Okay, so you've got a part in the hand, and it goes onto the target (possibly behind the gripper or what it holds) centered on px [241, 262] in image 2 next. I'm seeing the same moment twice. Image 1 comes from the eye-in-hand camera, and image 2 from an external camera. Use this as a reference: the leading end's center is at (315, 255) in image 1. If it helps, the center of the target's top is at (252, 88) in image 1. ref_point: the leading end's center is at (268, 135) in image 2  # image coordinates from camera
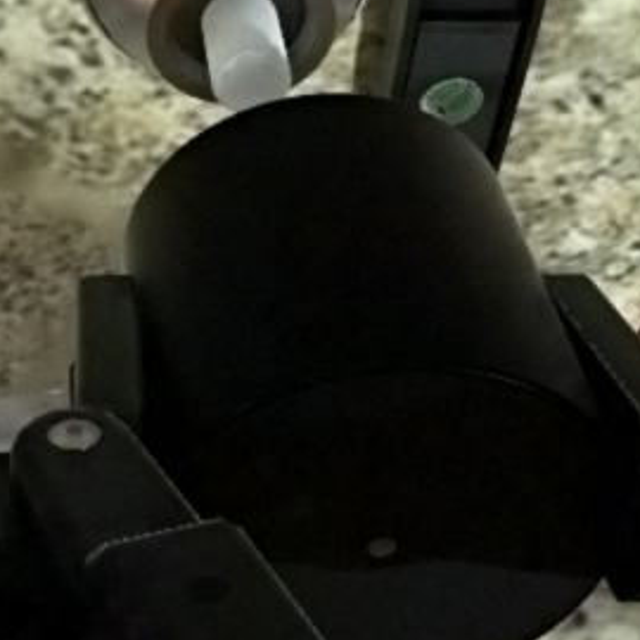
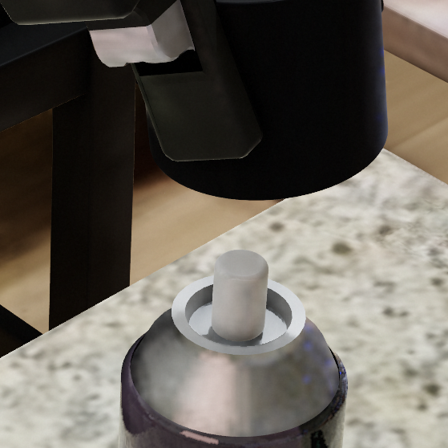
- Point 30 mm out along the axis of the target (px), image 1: (282, 232)
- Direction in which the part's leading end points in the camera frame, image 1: [-0.04, -0.54, 0.84]
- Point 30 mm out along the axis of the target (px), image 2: (248, 149)
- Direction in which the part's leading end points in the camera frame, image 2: [0.09, 0.82, 0.57]
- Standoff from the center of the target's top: 32 mm
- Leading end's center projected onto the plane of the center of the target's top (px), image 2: (260, 256)
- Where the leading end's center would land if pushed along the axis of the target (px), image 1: (280, 99)
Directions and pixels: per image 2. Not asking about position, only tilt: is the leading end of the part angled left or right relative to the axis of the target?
Right
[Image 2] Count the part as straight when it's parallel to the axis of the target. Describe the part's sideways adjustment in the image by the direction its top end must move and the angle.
Right, 7°
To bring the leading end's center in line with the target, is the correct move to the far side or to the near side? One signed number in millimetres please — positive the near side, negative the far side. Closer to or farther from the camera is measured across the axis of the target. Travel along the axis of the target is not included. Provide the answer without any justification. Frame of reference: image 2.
3
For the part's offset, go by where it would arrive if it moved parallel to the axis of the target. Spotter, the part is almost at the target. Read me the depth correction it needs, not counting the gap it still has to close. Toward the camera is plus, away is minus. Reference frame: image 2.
+3 mm
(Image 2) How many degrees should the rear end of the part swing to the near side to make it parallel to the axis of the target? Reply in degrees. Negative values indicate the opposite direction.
2
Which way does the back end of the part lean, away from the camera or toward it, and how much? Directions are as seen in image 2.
Away from the camera, 2 degrees.
